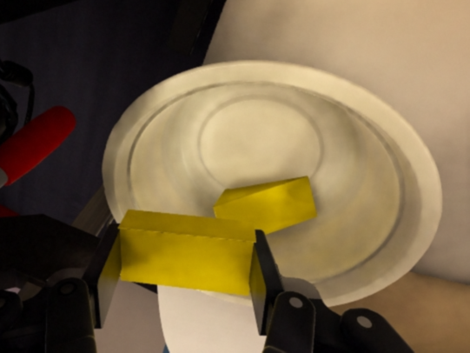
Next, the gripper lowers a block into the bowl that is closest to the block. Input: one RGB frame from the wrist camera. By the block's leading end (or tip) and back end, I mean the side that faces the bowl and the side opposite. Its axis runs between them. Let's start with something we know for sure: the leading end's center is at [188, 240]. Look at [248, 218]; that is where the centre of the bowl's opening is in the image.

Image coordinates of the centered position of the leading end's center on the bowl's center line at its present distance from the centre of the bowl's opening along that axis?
[245, 240]

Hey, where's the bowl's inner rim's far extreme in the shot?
[224, 294]

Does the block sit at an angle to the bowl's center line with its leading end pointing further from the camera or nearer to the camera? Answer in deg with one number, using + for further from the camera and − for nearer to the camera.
14

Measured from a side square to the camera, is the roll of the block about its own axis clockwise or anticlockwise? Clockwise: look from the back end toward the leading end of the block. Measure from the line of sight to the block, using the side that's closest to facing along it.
Anticlockwise

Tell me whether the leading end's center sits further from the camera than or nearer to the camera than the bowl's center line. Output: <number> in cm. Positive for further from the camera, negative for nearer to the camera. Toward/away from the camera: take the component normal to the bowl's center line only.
1.15

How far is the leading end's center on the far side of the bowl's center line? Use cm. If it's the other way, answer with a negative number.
1.15

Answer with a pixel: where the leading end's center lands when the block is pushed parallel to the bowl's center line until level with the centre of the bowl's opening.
[195, 220]

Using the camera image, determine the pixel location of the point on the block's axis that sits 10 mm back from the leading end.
[185, 255]

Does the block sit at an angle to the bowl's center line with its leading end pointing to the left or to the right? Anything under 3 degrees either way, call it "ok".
Left

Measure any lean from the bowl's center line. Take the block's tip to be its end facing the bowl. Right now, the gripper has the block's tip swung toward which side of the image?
Left

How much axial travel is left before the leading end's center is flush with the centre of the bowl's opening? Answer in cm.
1.33 cm

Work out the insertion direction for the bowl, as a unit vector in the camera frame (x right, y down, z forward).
[0.25, -0.54, 0.80]

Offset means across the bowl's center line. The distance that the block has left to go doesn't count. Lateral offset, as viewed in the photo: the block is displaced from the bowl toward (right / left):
Left

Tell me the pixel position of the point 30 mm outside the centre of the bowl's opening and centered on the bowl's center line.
[240, 272]
